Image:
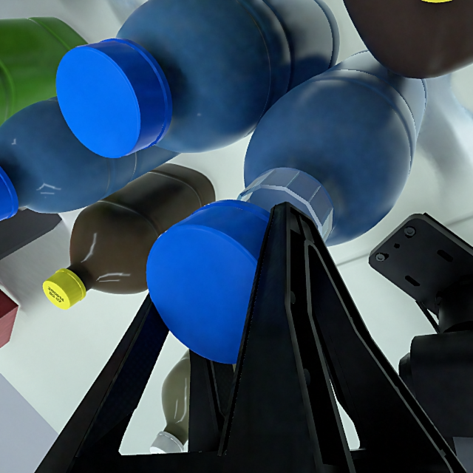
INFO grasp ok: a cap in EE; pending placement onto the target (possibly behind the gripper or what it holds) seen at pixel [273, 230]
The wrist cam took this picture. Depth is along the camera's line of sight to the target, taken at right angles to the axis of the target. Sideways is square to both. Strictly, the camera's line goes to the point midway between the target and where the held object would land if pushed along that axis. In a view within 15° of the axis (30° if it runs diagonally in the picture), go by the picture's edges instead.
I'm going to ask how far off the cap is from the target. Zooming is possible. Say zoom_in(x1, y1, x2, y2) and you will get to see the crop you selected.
zoom_in(120, 140, 380, 400)
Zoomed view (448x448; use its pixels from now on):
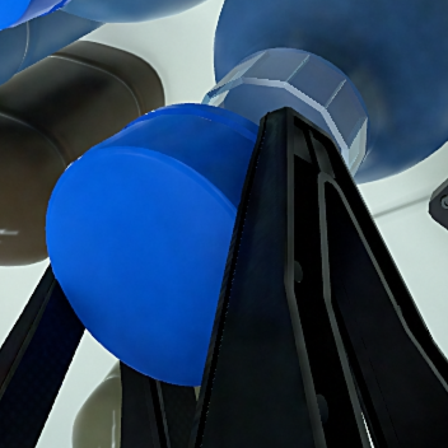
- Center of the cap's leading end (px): [205, 222]
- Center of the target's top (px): [265, 156]
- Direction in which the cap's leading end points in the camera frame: [0.48, -0.34, 0.81]
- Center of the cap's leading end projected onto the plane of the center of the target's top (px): [266, 145]
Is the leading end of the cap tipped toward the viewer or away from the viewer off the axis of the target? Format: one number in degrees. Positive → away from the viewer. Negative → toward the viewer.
6.0
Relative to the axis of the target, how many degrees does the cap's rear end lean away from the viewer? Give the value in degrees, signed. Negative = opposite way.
-6.0
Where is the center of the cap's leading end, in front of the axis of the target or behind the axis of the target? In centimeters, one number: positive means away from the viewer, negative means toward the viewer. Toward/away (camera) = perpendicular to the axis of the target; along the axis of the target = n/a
-0.24
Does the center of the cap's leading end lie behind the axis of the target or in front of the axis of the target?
In front
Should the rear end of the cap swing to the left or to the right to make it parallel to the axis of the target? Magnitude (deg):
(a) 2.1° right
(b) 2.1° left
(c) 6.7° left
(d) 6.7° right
d
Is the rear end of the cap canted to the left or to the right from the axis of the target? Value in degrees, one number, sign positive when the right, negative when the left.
-6.7
